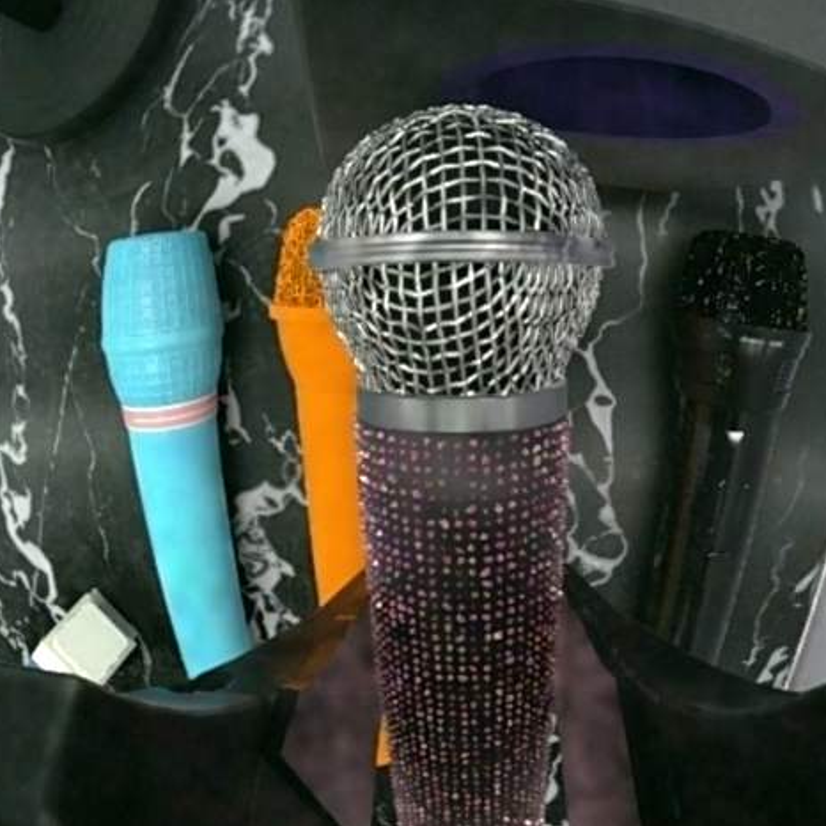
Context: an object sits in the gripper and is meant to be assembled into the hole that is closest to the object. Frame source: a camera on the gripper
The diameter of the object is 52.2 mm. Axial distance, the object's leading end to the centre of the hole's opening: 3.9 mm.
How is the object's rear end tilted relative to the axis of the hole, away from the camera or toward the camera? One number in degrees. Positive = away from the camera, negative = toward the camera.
-1
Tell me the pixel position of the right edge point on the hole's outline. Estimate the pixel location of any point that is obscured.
(763, 126)
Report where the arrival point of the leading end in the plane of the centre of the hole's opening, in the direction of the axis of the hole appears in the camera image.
(462, 89)
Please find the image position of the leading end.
(461, 110)
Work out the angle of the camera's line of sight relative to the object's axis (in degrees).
75 degrees
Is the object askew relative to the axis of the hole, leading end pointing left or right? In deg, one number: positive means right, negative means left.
-1
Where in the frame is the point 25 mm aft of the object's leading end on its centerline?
(460, 248)
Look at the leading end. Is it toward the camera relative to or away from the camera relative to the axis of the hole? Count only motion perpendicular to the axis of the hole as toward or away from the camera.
toward
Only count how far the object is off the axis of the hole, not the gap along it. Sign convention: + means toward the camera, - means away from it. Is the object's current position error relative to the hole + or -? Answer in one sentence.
The error is +.
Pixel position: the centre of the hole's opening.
(620, 105)
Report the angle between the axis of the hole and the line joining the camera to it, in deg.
74 degrees
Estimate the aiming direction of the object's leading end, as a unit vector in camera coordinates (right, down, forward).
[0.01, -0.93, -0.37]
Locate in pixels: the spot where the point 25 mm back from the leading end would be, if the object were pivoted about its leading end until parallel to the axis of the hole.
(457, 248)
